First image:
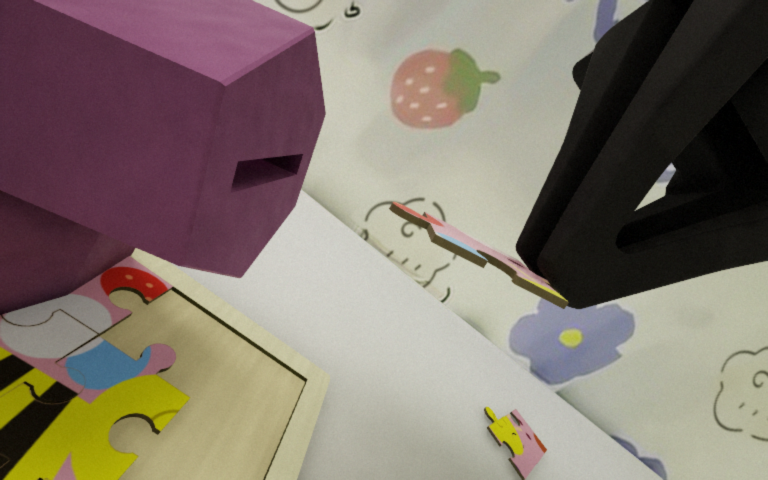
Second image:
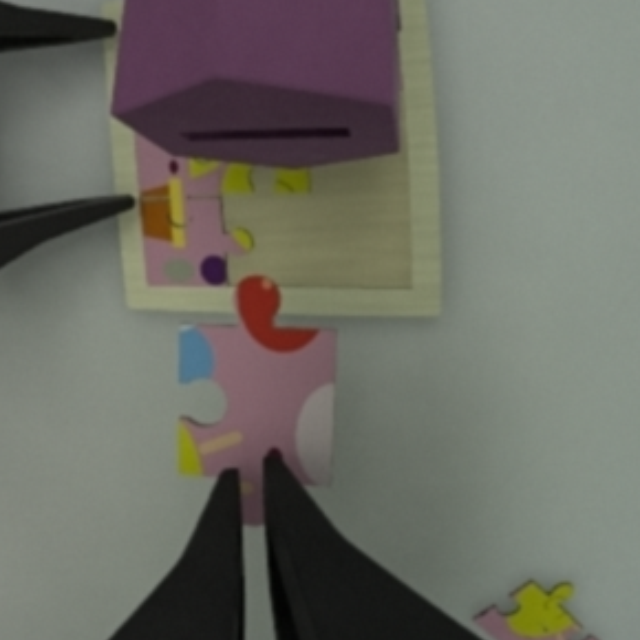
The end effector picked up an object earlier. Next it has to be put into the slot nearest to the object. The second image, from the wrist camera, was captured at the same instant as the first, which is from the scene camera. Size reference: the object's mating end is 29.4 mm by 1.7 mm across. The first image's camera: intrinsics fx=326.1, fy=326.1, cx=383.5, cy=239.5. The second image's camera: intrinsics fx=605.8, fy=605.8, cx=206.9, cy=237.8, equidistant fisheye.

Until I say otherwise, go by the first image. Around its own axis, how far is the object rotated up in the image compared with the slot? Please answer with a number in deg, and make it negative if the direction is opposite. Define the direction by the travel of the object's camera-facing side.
5
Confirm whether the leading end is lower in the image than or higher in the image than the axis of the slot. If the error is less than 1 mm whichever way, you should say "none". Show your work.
Leading end at (390, 205), slot at (274, 169)
Gap along the axis ≈ 27.8 mm
Pushed straight in, it lands at (279, 156)
Its miss has a component of 13.8 px up in the image
Scale that way ≈ 4.39 px/mm
Offset = 13.8 / 4.39 = 3.1 mm
So: higher
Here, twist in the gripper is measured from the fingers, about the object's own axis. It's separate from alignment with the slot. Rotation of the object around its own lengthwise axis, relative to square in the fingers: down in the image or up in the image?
down
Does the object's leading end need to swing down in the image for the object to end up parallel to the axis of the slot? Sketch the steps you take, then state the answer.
Leading end at (390, 205)
30 mm back along its center line: (502, 262)
If it were straight, that would be at (509, 256)
The difference has a component of 7.7 px down in the image
At about 4.28 px/mm, that's 7.7 / 4.28 = 1.8 mm
Its tail end leans asin(1.8 / 30) = 3° that way, so its leading end points up in the image
So: yes
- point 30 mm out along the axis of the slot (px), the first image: (394, 221)
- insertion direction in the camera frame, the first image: [-0.92, -0.40, -0.02]
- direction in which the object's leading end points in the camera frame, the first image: [-0.89, -0.44, -0.09]
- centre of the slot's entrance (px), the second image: (264, 134)
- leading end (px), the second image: (256, 274)
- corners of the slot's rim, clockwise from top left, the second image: (178, 132), (347, 127), (351, 137), (189, 141)
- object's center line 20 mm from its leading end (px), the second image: (256, 382)
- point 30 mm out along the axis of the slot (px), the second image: (255, 287)
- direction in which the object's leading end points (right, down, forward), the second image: [0.00, -1.00, 0.07]
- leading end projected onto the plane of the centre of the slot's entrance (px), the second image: (264, 129)
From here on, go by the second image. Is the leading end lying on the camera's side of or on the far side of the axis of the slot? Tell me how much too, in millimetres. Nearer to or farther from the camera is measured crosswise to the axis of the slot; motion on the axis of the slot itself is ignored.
3.1 mm to the camera's side
